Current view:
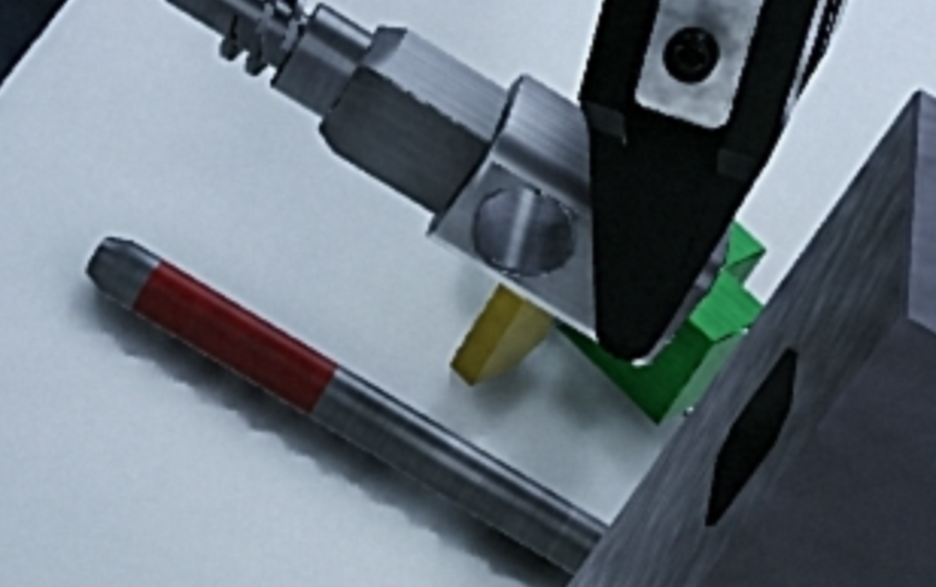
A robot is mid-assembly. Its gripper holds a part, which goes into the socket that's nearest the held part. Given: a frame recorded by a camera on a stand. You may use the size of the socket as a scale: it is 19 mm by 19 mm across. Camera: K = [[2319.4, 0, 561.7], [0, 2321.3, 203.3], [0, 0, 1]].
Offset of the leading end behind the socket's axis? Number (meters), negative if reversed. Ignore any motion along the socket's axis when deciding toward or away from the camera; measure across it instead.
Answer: 0.009
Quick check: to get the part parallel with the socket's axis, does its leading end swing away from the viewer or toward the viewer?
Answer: toward
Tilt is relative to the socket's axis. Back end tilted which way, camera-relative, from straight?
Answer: Toward the camera.
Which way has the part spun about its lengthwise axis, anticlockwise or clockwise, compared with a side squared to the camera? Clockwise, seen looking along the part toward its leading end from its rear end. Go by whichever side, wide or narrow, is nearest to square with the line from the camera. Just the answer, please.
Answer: clockwise
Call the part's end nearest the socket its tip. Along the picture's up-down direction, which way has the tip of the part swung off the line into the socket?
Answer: Downward
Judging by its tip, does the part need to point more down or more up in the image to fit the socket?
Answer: up
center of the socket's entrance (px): x=752, y=434
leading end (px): x=689, y=286
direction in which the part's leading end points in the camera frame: [0.84, 0.52, 0.15]
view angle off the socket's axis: 77°
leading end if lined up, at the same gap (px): x=653, y=382
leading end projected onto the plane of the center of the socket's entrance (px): x=784, y=336
